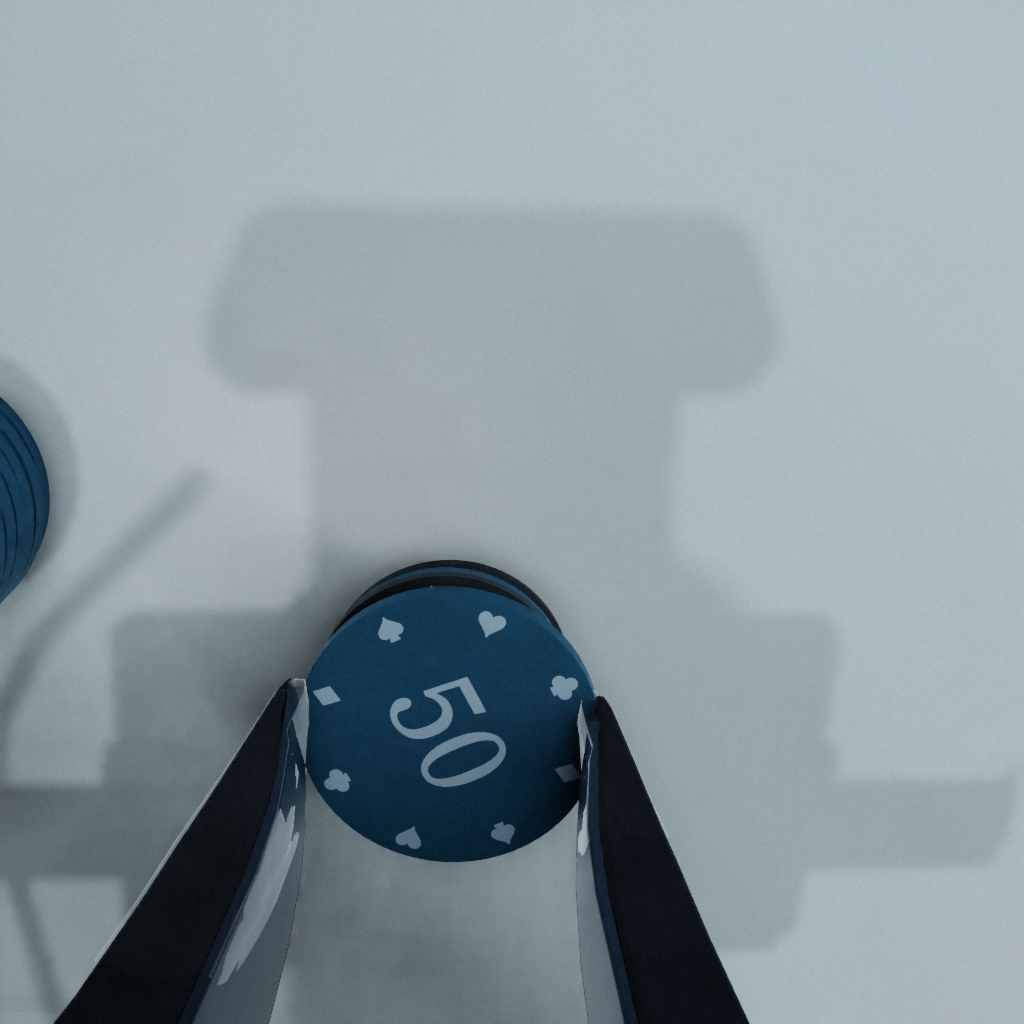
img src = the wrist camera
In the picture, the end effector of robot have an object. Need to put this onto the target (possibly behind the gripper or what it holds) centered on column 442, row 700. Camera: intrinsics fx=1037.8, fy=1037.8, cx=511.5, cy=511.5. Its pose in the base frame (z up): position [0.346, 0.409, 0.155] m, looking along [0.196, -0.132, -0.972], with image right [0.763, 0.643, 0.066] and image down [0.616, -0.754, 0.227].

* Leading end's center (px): [450, 723]
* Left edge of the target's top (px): [311, 703]
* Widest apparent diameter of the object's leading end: 296 px
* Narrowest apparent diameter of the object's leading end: 260 px
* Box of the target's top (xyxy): [312, 577, 571, 816]
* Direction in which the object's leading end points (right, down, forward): [0.02, -0.31, 0.95]
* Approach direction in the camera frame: [-0.07, -0.23, 0.97]
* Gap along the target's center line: 19.6 mm
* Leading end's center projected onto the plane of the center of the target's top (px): [449, 666]
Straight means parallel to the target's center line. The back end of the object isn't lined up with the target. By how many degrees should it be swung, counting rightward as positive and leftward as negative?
+4.7°
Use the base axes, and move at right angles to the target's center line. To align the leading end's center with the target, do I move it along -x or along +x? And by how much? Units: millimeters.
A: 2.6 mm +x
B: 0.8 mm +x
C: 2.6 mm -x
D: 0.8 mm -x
A
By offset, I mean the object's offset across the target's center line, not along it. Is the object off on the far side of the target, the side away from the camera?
No
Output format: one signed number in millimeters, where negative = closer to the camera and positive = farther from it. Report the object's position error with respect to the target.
-5.3
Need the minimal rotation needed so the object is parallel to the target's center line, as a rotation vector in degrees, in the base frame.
[-7, 0, 0]
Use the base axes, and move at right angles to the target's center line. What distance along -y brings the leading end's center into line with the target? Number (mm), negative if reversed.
4.7
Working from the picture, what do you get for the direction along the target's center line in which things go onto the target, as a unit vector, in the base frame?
[0.00, 0.00, -1.00]
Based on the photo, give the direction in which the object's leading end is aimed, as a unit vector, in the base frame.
[0.01, 0.12, -0.99]
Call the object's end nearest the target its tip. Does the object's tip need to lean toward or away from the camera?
It needs to lean away from the camera.
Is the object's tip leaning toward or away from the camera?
It's leaning toward the camera.
